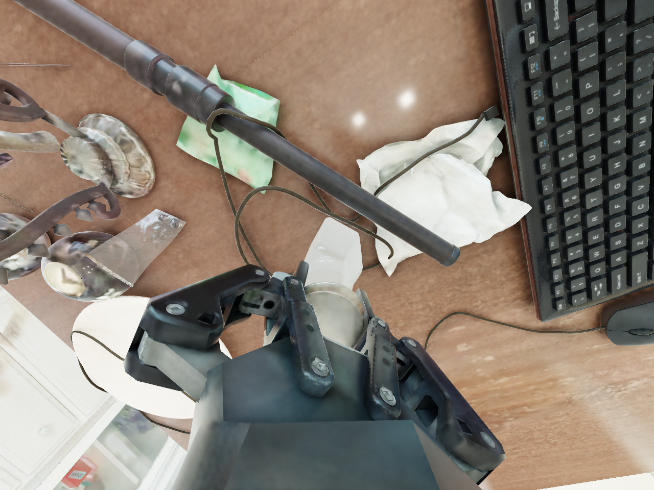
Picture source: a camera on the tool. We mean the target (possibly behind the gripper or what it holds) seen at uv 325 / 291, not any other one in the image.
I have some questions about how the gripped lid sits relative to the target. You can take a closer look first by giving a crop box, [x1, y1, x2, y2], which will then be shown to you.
[260, 230, 380, 350]
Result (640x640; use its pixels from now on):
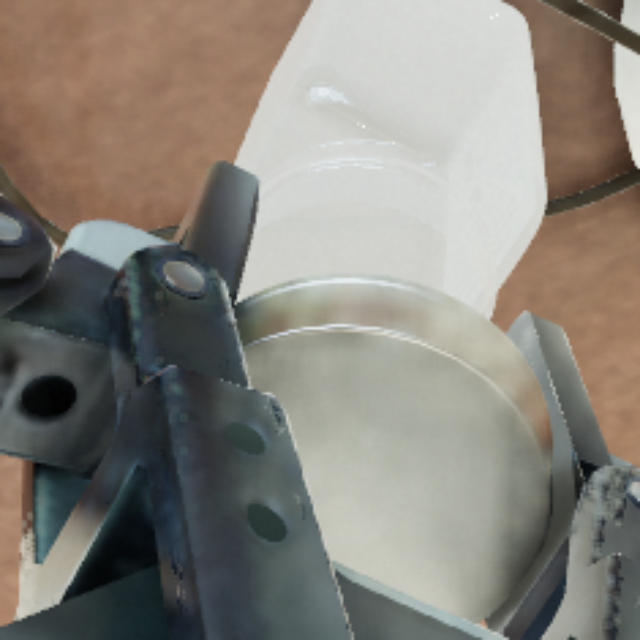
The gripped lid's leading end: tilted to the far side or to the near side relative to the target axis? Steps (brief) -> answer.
If it were straight, the gripped lid would be seen about 38° from end-on
It's seen about 37° from end-on
Its back end leans 38 - 37 = 1° to the near side, so its leading end points to the far side
So: far side
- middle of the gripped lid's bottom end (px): (354, 442)
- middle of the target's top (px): (350, 324)
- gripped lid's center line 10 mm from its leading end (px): (349, 499)
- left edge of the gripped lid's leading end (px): (159, 418)
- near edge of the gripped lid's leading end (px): (375, 269)
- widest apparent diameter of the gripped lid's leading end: 391 px
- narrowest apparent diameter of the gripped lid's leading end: 325 px
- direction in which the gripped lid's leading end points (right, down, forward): [0.05, -0.35, 0.94]
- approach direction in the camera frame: [0.07, -0.37, 0.92]
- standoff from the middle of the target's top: 23.7 mm
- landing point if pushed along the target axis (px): (367, 327)
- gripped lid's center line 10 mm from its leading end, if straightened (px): (347, 501)
